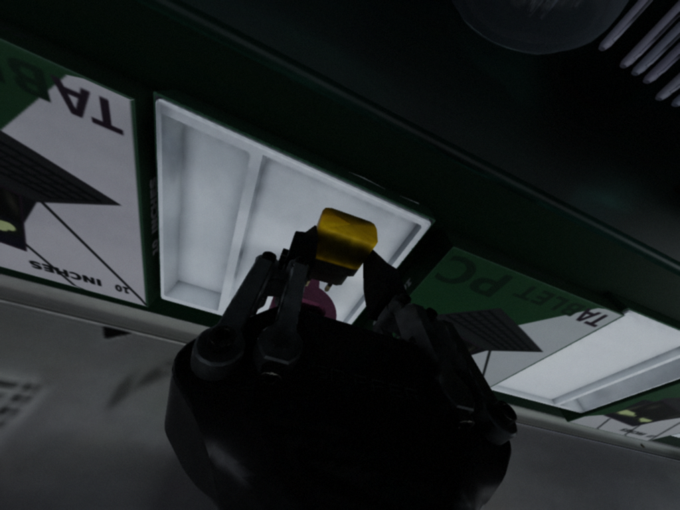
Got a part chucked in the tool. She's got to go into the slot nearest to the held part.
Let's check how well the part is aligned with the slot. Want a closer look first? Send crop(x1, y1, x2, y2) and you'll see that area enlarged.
crop(250, 170, 410, 330)
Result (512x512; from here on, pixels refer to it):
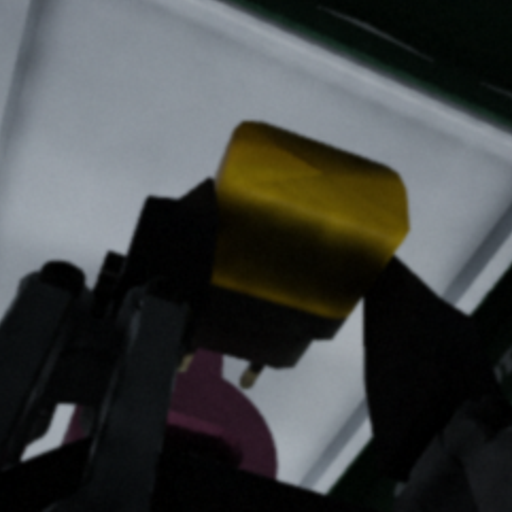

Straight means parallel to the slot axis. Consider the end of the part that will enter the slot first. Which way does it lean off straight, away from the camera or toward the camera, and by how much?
Away from the camera, 8.7°

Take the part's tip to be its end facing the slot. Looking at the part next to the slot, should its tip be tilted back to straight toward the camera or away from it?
Its tip should be tilted back toward the camera.

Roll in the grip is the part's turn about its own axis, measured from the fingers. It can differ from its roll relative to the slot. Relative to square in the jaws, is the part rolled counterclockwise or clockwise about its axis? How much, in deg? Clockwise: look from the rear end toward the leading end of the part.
Counterclockwise, 3.1 deg

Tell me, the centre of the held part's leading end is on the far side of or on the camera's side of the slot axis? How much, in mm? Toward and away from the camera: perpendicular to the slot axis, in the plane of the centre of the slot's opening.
Camera's side, 2.9 mm
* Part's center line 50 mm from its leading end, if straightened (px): (285, 236)
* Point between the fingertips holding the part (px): (292, 221)
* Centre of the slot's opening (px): (179, 438)
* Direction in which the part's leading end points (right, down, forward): [-0.36, 0.62, 0.69]
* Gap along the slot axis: 30.5 mm
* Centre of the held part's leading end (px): (211, 377)
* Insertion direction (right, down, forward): [-0.39, 0.72, 0.57]

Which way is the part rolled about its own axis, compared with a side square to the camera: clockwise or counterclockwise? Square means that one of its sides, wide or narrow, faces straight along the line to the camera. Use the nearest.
Counterclockwise
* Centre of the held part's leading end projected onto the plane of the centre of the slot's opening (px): (175, 445)
